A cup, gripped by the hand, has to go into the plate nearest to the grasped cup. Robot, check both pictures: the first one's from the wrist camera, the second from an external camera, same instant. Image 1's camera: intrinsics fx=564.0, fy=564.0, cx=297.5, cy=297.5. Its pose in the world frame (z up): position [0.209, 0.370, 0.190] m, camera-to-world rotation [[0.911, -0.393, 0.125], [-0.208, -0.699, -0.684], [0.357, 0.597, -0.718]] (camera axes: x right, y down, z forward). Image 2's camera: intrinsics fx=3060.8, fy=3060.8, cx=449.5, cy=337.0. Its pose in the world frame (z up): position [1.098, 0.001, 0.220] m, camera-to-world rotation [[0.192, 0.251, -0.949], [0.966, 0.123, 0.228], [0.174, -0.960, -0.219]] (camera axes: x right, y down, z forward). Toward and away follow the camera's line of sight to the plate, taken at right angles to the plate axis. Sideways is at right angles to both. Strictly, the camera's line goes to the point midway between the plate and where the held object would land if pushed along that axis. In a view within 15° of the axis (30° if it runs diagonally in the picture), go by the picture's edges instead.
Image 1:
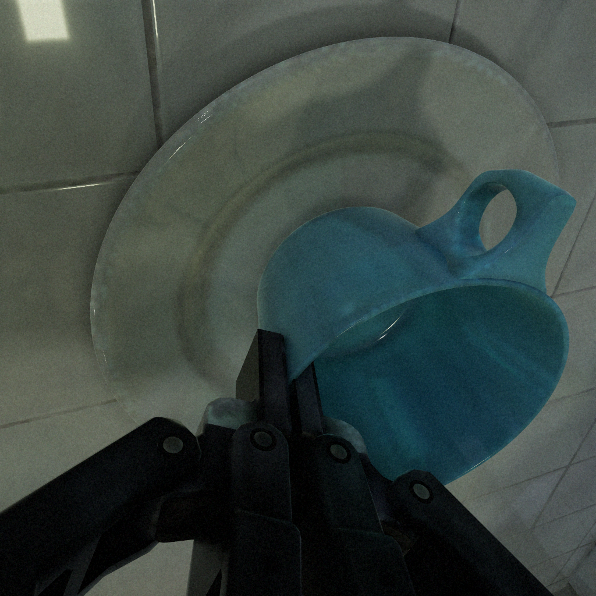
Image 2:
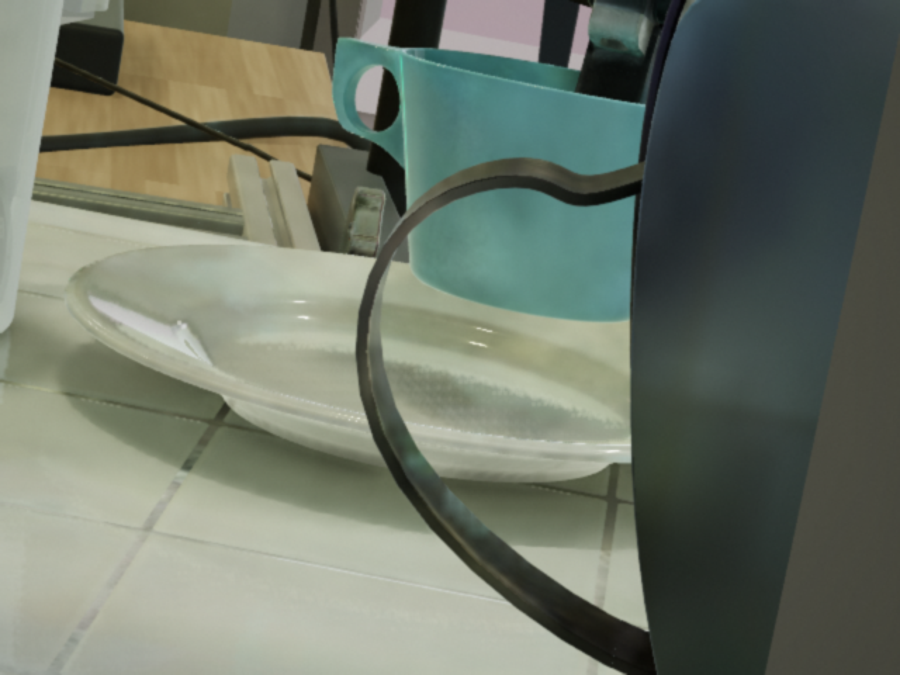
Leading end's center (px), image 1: (343, 283)
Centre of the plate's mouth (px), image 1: (351, 299)
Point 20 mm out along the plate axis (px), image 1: (372, 328)
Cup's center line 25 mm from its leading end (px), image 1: (369, 325)
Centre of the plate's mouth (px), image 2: (436, 342)
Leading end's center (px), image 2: (524, 297)
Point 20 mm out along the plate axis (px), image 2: (448, 275)
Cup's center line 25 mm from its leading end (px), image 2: (541, 214)
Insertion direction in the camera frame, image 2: [-0.17, 0.96, 0.22]
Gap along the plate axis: 15.1 mm
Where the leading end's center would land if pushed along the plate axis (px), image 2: (515, 347)
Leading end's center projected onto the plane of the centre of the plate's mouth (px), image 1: (327, 261)
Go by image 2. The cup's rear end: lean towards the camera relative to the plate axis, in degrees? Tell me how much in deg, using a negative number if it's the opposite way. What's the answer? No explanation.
-3
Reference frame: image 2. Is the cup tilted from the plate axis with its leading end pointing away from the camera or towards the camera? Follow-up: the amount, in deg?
3° towards
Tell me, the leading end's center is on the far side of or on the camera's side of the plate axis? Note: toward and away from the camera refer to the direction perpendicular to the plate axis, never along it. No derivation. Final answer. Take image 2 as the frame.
Far side
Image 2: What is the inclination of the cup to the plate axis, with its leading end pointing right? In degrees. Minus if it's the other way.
-1
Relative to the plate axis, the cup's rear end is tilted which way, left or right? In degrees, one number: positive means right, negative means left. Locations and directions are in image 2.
1
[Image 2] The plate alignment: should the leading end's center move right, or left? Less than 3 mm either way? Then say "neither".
Left
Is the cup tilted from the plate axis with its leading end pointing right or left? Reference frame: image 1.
Right
